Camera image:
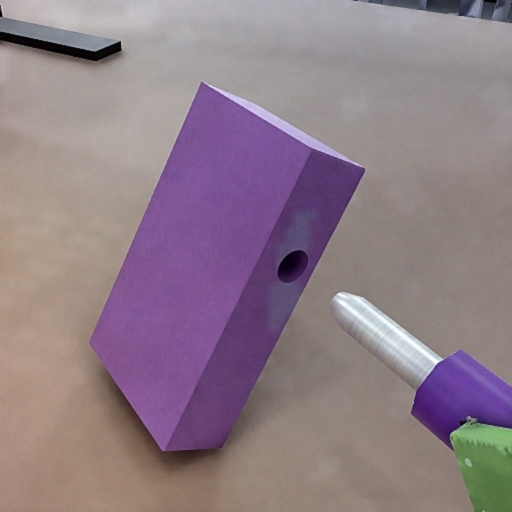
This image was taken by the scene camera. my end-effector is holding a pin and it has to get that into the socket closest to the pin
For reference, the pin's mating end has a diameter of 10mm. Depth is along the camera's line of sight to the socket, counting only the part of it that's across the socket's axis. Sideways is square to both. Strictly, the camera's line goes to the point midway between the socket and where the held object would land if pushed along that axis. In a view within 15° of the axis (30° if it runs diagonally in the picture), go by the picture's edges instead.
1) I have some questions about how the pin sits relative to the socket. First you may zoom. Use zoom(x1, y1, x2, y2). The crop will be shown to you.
zoom(210, 180, 420, 390)
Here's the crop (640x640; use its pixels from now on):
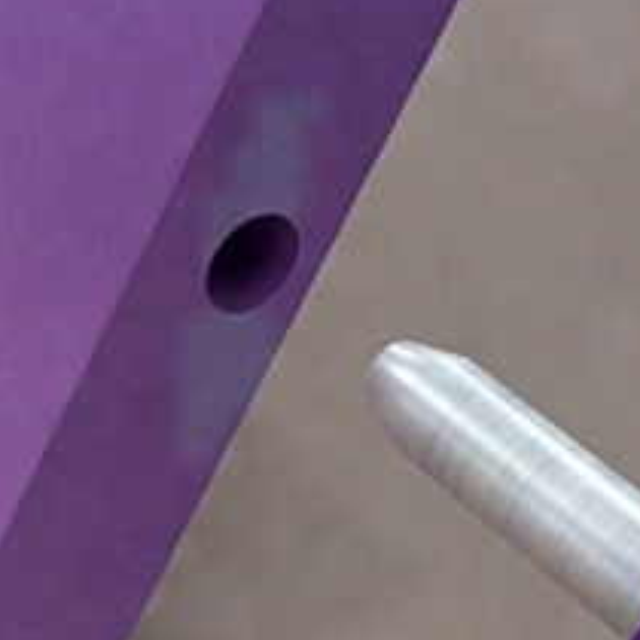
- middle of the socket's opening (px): (252, 264)
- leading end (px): (388, 368)
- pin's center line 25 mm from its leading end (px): (595, 535)
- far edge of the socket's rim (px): (280, 287)
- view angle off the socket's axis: 50 degrees
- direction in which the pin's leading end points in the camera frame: [-0.60, -0.50, 0.63]
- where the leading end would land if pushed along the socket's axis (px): (245, 251)
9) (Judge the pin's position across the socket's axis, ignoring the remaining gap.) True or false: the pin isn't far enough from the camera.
True
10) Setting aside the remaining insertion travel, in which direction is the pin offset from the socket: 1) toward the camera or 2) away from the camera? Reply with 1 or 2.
1
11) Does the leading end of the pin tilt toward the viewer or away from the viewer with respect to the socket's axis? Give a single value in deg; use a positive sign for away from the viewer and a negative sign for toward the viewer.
-4
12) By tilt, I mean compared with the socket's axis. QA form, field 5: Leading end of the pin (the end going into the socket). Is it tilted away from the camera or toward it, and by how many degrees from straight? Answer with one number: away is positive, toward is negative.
-4°
